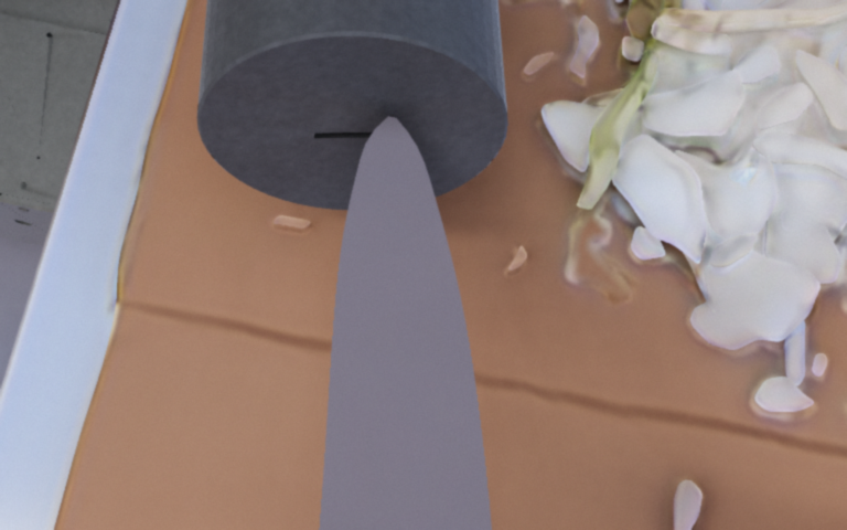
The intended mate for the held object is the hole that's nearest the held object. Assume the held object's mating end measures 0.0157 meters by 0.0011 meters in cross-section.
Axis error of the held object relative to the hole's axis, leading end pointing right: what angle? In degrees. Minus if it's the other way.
0
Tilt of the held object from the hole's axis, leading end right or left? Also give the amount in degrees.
0°
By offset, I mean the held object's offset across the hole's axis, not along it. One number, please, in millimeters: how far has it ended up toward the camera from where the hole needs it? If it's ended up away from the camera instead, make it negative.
+7 mm
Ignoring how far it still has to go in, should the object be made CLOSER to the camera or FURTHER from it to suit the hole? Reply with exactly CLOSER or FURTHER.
FURTHER
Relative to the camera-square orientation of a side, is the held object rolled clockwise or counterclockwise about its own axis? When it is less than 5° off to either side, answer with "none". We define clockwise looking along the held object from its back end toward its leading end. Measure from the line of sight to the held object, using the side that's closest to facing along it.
none
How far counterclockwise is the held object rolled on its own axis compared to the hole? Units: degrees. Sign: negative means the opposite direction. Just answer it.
-1
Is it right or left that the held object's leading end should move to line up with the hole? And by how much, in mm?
left, 8 mm
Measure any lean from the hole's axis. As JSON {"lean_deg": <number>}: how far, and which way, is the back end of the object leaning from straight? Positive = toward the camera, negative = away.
{"lean_deg": 21}
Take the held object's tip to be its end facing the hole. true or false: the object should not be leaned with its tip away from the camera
true
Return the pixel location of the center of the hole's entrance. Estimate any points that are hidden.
(354, 135)
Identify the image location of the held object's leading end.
(391, 118)
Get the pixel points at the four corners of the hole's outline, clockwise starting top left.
(313, 132), (394, 131), (394, 137), (314, 138)
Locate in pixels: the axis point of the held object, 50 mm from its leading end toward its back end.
(395, 291)
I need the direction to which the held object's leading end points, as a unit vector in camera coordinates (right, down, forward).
[-0.04, -0.67, 0.74]
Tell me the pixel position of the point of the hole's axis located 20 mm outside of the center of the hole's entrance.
(354, 219)
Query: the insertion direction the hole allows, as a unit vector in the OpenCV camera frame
[-0.03, -0.89, 0.45]
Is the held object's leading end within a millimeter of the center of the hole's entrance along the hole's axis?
yes
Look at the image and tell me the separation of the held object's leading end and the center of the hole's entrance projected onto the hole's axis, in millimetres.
0 mm
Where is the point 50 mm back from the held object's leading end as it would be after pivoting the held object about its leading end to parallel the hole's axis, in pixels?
(395, 350)
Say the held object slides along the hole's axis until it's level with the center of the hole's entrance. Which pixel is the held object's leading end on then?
(391, 116)
